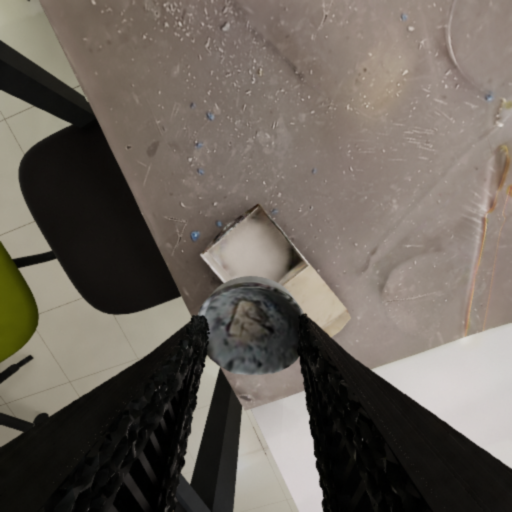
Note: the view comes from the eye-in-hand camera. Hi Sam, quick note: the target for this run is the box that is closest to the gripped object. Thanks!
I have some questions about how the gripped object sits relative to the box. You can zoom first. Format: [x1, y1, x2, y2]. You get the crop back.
[140, 150, 390, 400]
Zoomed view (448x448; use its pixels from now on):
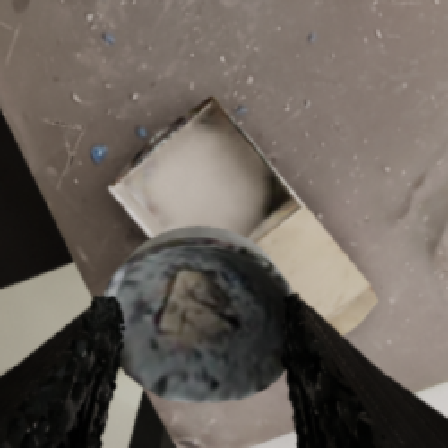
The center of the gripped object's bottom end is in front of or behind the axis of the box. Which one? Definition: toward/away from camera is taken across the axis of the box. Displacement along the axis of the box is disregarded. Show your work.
Leading end at (200, 301), box at (206, 198)
Gap along the axis ≈ 33.6 mm
Pushed straight in, it lands at (203, 257)
Its miss has a component of 59.2 px away from the viewer
Scale that way ≈ 2.55 px/mm
Offset = 59.2 / 2.55 = 23.2 mm
Answer: Behind
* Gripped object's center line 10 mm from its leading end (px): (199, 322)
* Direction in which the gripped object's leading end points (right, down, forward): [0.01, -0.27, 0.96]
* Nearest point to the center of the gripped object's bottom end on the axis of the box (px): (204, 224)
